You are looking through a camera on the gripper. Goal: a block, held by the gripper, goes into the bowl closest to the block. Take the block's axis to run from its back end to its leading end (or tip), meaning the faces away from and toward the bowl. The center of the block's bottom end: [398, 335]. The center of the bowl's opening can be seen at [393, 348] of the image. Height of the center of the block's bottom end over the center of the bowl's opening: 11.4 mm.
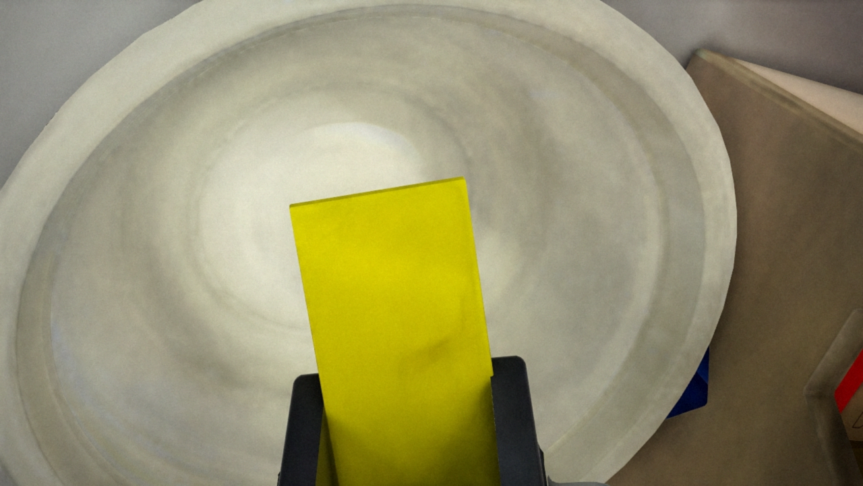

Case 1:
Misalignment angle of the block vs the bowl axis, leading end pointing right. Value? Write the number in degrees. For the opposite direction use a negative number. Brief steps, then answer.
Leading end at [398, 335]
20 mm back along its center line: [413, 406]
If it were straight, that would be at [429, 407]
The difference has a component of 13.8 px left
At about 6.12 px/mm, that's 13.8 / 6.12 = 2.3 mm
Its back end leans asin(2.3 / 20) = 7° that way, so its leading end points right
Answer: 7
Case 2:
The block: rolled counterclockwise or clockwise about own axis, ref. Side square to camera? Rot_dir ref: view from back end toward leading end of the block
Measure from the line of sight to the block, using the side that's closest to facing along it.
clockwise
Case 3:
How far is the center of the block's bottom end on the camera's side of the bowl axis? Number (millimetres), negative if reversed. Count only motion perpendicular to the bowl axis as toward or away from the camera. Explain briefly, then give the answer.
Leading end at [398, 335], bowl at [393, 348]
Gap along the axis ≈ 11.4 mm
Pushed straight in, it lands at [383, 300]
Its miss has a component of 48.1 px towards the camera
Scale that way ≈ 3.91 px/mm
Offset = 48.1 / 3.91 = 12.3 mm
Answer: 12.3
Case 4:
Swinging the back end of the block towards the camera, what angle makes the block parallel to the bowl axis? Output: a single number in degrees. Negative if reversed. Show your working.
Leading end at [398, 335]
20 mm back along its center line: [413, 406]
If it were straight, that would be at [429, 407]
The difference has a component of 6.4 px towards the camera
At about 4.36 px/mm, that's 6.4 / 4.36 = 1.5 mm
Its back end leans asin(1.5 / 20) = 4° that way, so its leading end points away from the camera
Answer: -4
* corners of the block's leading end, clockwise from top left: [288, 204], [464, 175], [487, 441], [343, 468]
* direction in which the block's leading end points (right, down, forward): [-0.16, -0.49, 0.86]
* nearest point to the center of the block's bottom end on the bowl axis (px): [408, 384]
